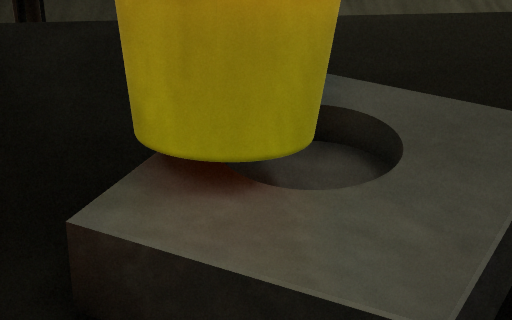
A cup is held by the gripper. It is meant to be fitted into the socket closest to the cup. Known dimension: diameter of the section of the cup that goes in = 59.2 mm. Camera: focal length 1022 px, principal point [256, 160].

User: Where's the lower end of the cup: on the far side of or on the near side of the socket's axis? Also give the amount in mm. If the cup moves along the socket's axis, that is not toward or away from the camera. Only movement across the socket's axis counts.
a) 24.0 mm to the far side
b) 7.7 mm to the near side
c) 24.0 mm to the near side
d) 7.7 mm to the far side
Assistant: b

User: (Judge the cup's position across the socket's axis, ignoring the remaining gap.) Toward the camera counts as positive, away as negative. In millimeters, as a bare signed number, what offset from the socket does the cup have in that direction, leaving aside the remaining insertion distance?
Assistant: 7.7

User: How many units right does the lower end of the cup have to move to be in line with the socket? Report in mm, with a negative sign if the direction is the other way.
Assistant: 26.7

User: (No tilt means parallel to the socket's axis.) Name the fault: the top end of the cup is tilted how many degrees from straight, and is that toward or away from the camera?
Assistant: 11 degrees away from the camera

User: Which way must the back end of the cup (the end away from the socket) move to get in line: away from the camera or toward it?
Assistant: Toward it

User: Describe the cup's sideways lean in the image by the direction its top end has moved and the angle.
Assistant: Right, 2°

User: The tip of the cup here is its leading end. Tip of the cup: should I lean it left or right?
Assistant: Right.
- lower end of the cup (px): [224, 137]
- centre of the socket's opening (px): [309, 143]
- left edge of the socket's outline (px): [215, 142]
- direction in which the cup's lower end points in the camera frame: [-0.03, 0.95, 0.30]
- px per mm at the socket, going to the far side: 1.4
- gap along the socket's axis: 5.9 mm
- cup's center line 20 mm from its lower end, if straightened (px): [223, 77]
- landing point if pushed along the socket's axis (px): [224, 154]
